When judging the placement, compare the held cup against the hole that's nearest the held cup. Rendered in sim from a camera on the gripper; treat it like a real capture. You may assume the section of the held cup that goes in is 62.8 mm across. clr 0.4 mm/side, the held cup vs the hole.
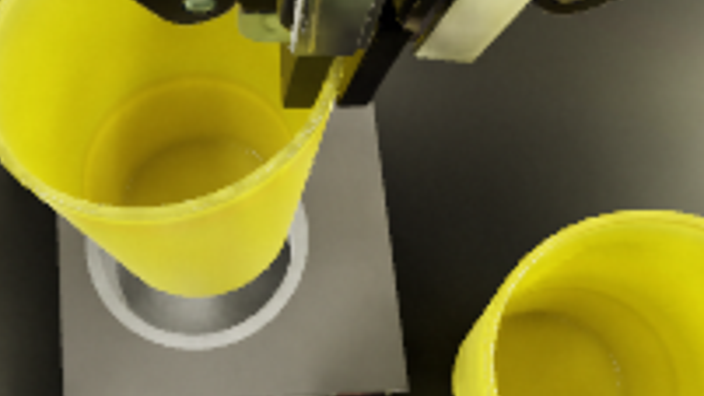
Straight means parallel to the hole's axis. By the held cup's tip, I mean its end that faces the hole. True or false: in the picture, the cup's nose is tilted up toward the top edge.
False

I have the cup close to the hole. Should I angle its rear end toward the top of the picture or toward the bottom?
Bottom

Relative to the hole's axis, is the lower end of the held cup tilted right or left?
right

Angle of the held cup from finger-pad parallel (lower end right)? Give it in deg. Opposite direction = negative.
8

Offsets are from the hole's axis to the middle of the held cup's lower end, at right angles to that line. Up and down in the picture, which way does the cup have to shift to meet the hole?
Down

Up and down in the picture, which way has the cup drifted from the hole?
Up

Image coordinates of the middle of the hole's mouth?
(194, 237)

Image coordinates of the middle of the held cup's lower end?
(200, 214)

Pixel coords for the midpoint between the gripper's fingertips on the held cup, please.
(322, 67)

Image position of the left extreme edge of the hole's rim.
(98, 241)

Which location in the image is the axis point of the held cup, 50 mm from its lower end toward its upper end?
(175, 129)

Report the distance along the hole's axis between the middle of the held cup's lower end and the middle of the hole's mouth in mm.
Unclear from nearly end-on: about 0 to 18 mm. A look from the side would help.
